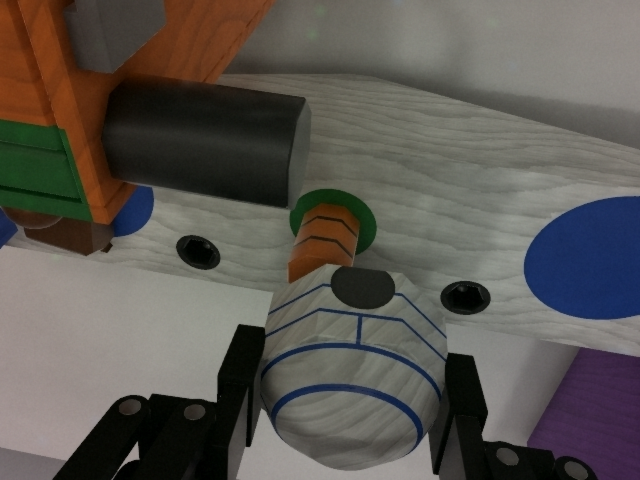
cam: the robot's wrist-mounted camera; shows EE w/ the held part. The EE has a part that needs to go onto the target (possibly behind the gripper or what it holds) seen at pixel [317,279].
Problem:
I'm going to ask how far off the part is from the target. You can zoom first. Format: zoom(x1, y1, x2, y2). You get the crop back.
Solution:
zoom(230, 200, 510, 480)
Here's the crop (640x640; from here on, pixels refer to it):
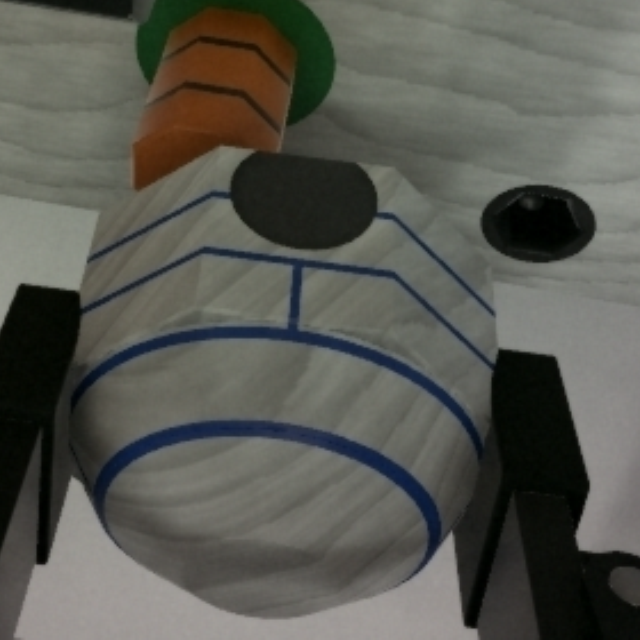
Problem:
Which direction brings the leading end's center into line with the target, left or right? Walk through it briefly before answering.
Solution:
Leading end at (285, 288), target at (200, 181)
Gap along the axis ≈ 9.3 mm
Pushed straight on, it lands at (297, 222)
Its miss has a component of 103.3 px right
Scale that way ≈ 9.44 px/mm
Offset = 103.3 / 9.44 = 10.9 mm
Final answer: Left
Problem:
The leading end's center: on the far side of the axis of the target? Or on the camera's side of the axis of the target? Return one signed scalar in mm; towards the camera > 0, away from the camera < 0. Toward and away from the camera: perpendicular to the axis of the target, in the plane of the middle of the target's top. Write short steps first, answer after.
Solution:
Leading end at (285, 288), target at (200, 181)
Gap along the axis ≈ 9.3 mm
Pushed straight on, it lands at (297, 222)
Its miss has a component of 18.4 px away from the camera
Scale that way ≈ 6.56 px/mm
Offset = 18.4 / 6.56 = 2.8 mm
Final answer: -2.8
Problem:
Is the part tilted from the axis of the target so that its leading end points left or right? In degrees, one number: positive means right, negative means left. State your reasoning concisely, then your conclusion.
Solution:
Leading end at (285, 288)
30 mm back along its center line: (260, 571)
If it were straight, that would be at (236, 565)
The difference has a component of 24.6 px right
At about 12.24 px/mm, that's 24.6 / 12.24 = 2.0 mm
Its rear end leans asin(2.0 / 30) = 4° that way, so its leading end points left
Final answer: -4
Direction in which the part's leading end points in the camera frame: [0.12, -0.65, 0.75]
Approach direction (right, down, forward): [0.18, -0.64, 0.75]
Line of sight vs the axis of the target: 46 degrees
